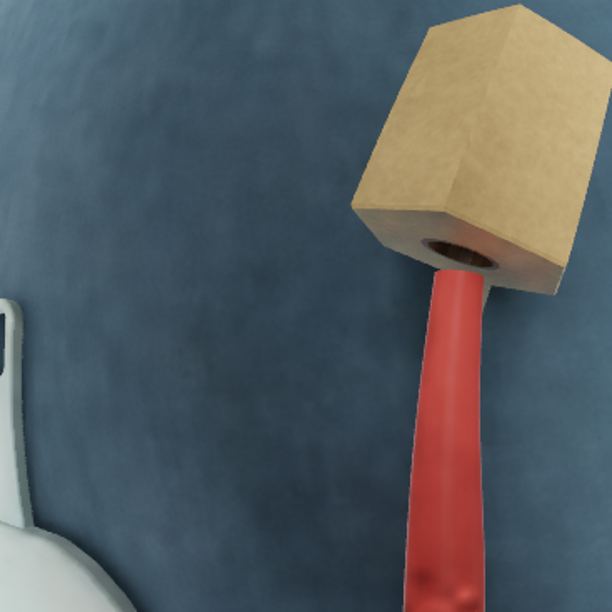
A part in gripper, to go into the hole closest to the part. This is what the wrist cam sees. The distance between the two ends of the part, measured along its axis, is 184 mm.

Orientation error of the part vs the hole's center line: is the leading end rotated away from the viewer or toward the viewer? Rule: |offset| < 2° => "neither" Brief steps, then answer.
If it were straight, the part would be seen about 78° from end-on
It's seen about 79° from end-on
Its tail end leans 79 - 78 = 1° away from the viewer, so its leading end points toward the viewer
Answer: neither
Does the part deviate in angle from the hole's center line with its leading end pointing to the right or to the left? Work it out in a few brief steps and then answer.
Leading end at [459, 274]
50 mm back along its center line: [436, 572]
If it were straight, that would be at [363, 559]
The difference has a component of 73.9 px to the right
At about 6.08 px/mm, that's 73.9 / 6.08 = 12.2 mm
Its tail end leans asin(12.2 / 50) = 14° that way, so its leading end points to the left
Answer: Left
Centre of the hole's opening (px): [460, 254]
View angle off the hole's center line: 76°
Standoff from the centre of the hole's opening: 3.2 mm
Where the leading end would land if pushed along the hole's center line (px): [465, 256]
